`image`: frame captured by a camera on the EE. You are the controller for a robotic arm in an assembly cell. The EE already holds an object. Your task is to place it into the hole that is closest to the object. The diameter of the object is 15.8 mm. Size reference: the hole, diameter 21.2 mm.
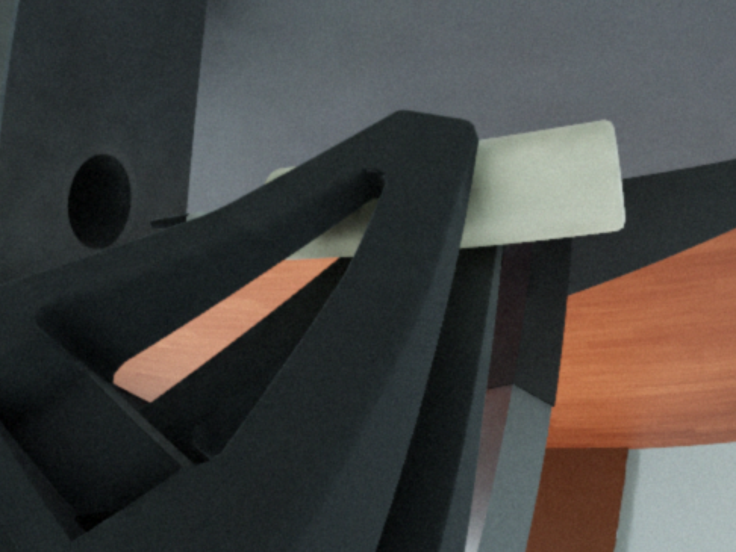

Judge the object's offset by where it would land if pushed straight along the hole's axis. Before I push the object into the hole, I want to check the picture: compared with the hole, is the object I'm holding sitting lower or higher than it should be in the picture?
lower

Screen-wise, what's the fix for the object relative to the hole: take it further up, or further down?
Take it further up on the screen.

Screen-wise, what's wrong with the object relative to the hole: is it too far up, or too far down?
It's too far down on the screen.

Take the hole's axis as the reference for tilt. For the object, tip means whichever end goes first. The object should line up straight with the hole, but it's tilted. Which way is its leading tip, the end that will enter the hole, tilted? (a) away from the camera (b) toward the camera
a

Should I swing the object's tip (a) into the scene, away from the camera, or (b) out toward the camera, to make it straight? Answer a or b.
b

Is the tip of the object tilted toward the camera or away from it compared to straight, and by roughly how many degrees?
Away from the camera, 7°

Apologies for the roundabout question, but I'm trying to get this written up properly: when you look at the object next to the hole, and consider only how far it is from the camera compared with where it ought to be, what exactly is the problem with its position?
It's too close to the camera

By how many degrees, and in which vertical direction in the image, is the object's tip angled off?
9° down

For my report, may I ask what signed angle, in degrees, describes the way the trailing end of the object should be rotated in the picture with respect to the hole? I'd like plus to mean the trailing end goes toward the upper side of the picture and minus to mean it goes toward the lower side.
-9°

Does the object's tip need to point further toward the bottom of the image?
No
